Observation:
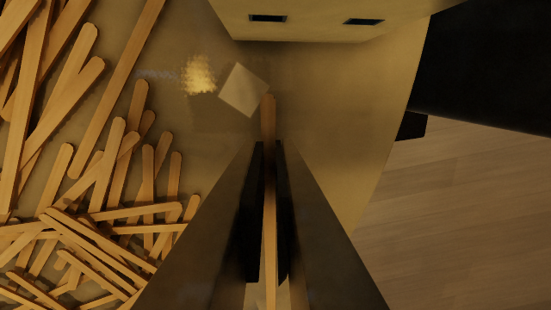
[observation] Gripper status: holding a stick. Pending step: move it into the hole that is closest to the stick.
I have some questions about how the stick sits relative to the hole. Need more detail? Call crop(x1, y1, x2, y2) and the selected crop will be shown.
crop(170, 0, 420, 250)
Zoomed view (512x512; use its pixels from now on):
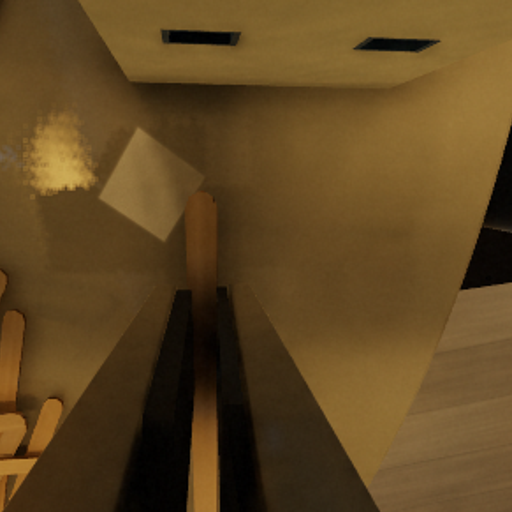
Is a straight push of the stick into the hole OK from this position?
No. Twist the stick 14.9 deg clockwise, as seen from its tail end. Then slide it straight in.
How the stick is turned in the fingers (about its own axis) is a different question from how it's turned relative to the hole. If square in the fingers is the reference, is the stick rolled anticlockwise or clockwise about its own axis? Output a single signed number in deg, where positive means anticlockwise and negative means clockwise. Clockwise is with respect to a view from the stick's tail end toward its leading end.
11.5
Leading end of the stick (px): (200,190)
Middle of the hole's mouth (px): (200,38)
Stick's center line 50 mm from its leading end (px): (204,426)
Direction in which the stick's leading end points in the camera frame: [0.00, -0.93, -0.38]
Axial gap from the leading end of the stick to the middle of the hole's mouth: 22 mm
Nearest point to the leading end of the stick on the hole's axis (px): (201,190)
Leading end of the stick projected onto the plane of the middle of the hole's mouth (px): (200,38)
